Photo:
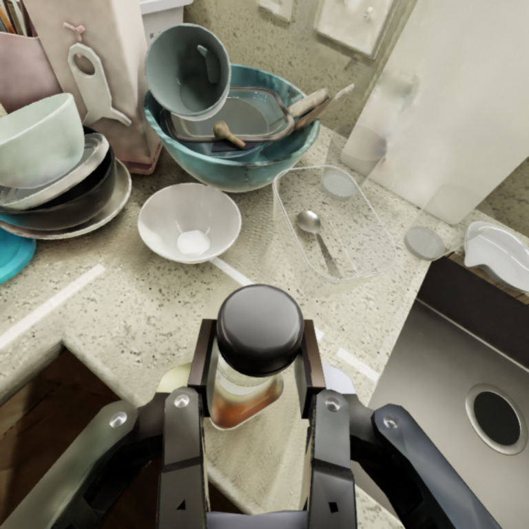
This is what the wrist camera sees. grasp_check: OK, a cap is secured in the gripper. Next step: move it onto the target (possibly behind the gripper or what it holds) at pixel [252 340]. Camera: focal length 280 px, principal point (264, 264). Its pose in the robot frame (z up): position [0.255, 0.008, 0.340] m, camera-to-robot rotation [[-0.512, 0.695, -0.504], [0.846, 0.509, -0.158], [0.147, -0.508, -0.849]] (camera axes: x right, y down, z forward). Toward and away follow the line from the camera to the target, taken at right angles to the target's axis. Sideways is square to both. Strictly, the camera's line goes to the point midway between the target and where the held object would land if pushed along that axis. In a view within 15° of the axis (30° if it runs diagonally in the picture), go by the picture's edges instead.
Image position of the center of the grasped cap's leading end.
(258, 334)
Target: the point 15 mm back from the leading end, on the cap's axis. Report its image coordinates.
(260, 316)
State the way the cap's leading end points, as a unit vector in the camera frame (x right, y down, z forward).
[-0.06, 0.70, 0.71]
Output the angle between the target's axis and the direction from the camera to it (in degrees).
17 deg
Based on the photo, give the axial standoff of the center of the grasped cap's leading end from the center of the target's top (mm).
10.0 mm
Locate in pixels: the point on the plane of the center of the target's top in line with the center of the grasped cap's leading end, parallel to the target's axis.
(256, 340)
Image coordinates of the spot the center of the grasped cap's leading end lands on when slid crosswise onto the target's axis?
(254, 334)
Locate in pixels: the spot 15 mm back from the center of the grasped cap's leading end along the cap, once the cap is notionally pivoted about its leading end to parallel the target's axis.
(263, 324)
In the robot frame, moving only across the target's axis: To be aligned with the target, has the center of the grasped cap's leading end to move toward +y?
no
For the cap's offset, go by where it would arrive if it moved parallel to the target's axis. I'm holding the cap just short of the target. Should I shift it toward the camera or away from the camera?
I should shift it toward the camera.
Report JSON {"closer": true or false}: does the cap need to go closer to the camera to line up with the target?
{"closer": true}
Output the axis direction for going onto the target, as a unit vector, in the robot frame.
[0.00, 0.00, -1.00]
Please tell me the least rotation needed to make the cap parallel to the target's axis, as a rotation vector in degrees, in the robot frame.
[-11, 9, 0]
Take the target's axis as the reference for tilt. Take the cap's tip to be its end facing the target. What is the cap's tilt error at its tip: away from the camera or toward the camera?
The tip is off by 11° toward the camera.
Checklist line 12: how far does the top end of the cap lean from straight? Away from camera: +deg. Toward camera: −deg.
11°
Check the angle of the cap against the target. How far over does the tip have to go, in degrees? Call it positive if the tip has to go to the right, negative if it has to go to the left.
-9°
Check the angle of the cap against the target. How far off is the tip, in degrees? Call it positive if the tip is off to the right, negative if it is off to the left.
+9°
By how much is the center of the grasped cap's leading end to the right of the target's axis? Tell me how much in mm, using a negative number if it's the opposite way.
2.0
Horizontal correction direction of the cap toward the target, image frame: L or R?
L
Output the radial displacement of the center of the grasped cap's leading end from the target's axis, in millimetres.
2.2 mm
